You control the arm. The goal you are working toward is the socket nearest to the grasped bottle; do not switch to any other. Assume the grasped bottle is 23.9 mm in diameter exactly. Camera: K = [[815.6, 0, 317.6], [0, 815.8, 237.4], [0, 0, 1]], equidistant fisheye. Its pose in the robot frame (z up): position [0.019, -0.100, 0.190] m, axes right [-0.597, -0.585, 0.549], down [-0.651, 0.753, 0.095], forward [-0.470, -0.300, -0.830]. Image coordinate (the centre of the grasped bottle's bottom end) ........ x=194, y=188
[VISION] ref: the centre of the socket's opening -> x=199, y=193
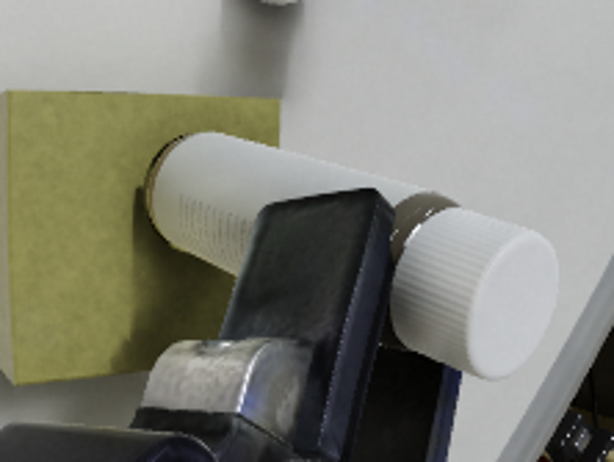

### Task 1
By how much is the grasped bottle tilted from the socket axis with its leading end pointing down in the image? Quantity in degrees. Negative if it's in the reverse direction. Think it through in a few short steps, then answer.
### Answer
Leading end at x=194, y=188
50 mm back along its center line: x=372, y=254
If it were straight, that would be at x=337, y=203
The difference has a component of 47.9 px down in the image
At about 6.64 px/mm, that's 47.9 / 6.64 = 7.2 mm
Its rear end leans asin(7.2 / 50) = 8° that way, so its leading end points up in the image
Answer: -8
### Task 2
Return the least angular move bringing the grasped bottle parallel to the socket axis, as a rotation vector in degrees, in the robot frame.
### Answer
[1, 13, 0]
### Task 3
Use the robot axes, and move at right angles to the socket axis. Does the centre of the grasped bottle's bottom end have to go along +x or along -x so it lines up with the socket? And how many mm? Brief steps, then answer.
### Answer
Move down in the image ≈ 0.8 mm, along [-0.60, 0.80, 0.00]
Move farther from the camera ≈ 3.0 mm, along [-0.80, -0.60, 0.00]
x: 0.8 × -0.6 + 3.0 × -0.8 = -2.9 mm
Answer: 2.9 mm -x
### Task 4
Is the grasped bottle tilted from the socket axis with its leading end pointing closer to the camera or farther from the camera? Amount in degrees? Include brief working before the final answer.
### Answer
Leading end at x=194, y=188
50 mm back along its center line: x=372, y=254
If it were straight, that would be at x=337, y=203
The difference has a component of 44.6 px farther from the camera
At about 5.35 px/mm, that's 44.6 / 5.35 = 8.3 mm
Its rear end leans asin(8.3 / 50) = 10° that way, so its leading end points closer to the camera
Answer: 10 deg closer
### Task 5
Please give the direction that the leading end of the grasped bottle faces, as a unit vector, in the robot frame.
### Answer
[0.22, -0.02, -0.98]
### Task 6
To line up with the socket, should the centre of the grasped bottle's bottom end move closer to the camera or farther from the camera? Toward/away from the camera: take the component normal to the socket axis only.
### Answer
farther
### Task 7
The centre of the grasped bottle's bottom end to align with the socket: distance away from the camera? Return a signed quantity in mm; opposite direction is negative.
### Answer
3.0
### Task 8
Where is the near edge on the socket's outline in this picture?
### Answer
x=143, y=187
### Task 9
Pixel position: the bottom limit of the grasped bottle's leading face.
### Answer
x=184, y=245
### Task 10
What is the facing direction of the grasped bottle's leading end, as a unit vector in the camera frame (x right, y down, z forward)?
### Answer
[-0.66, -0.25, 0.71]
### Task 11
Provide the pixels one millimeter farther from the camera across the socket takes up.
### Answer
4.4
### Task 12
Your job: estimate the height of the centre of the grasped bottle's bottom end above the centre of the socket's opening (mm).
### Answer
4.2
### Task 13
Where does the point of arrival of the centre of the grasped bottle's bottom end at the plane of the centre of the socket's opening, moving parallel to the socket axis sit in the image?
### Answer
x=186, y=187
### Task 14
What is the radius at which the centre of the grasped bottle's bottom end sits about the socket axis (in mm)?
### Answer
3.1
